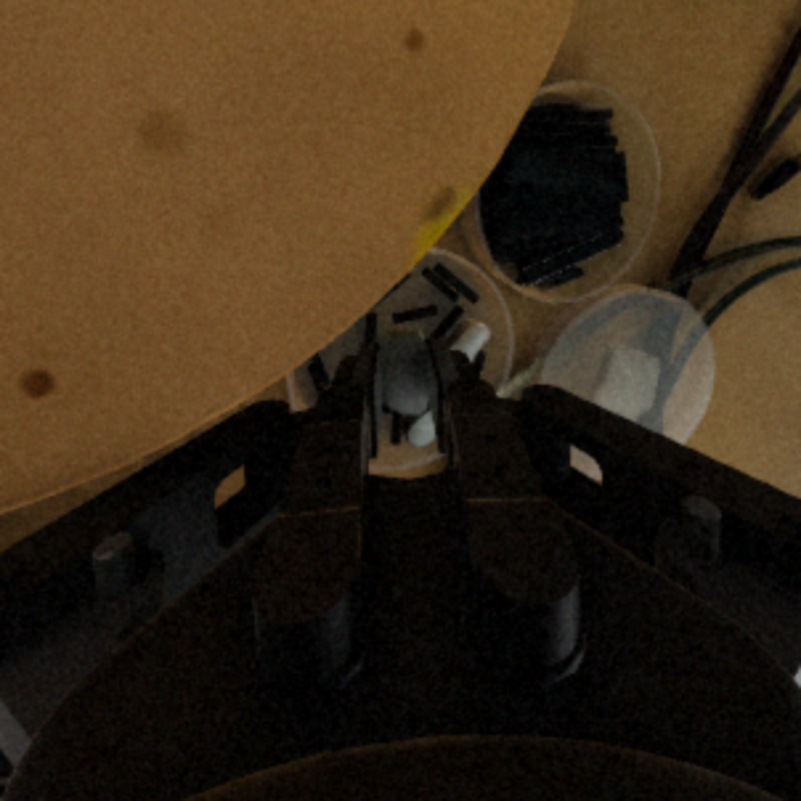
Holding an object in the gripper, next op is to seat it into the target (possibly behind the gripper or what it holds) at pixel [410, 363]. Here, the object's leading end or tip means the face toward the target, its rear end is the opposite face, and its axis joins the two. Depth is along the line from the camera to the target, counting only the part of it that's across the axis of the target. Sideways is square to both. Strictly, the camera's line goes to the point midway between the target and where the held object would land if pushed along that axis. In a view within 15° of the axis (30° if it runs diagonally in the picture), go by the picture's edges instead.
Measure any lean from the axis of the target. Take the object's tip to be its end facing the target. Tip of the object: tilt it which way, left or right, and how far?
11° to the left

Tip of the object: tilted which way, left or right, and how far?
11° to the right

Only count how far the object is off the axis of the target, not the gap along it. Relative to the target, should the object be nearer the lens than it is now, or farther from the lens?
Farther

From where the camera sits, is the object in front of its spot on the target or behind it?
in front

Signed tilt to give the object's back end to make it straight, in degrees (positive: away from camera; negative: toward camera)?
+12°

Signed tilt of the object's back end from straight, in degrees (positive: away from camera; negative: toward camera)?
-12°
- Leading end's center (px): [403, 366]
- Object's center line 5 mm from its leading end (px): [403, 372]
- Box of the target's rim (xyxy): [292, 253, 510, 467]
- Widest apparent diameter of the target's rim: 233 px
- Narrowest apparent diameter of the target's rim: 199 px
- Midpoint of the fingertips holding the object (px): [404, 373]
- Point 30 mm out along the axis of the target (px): [439, 406]
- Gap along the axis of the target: 3.4 mm
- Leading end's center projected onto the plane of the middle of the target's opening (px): [400, 362]
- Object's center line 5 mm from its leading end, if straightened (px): [407, 373]
